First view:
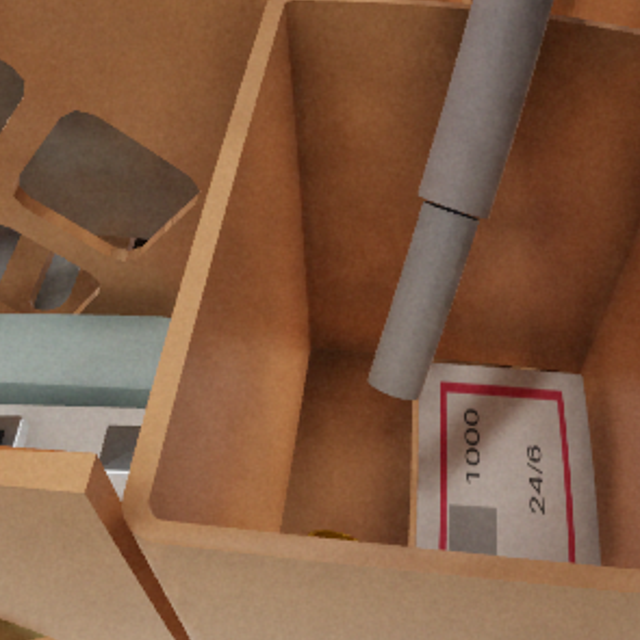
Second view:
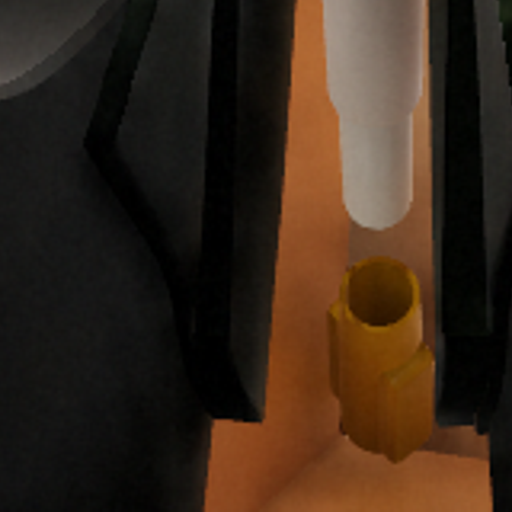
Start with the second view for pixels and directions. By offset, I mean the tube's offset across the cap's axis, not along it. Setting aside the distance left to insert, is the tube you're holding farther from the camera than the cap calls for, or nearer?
Nearer
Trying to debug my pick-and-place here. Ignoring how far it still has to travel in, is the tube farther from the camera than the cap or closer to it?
Closer
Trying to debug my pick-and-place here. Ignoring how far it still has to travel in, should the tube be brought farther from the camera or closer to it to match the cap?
Farther
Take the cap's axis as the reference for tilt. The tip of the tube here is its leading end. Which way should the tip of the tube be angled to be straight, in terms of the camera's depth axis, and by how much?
Toward the camera, 9.1°
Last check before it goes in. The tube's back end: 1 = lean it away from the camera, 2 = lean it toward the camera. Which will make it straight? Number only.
1
